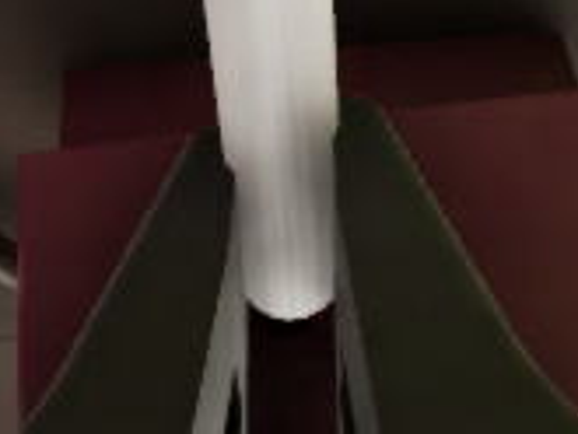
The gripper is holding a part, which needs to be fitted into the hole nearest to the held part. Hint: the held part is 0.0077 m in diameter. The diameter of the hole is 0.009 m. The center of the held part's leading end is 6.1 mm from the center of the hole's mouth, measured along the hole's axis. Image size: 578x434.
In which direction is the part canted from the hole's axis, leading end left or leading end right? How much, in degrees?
6° right
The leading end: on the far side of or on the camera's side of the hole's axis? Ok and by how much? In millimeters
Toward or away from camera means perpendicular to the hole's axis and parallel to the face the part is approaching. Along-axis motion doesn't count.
2 mm to the camera's side
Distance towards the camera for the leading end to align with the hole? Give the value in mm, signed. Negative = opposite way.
-2
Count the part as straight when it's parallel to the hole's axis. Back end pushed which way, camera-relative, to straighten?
Toward the camera.
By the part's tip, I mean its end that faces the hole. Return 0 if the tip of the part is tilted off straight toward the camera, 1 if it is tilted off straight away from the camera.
0
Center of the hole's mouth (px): (281, 273)
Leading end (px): (291, 267)
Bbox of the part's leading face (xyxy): [238, 217, 345, 319]
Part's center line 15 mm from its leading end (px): (281, 146)
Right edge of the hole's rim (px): (340, 279)
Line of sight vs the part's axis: 30°
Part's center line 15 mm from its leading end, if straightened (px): (300, 181)
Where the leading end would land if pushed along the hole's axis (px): (288, 297)
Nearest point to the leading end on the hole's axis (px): (283, 243)
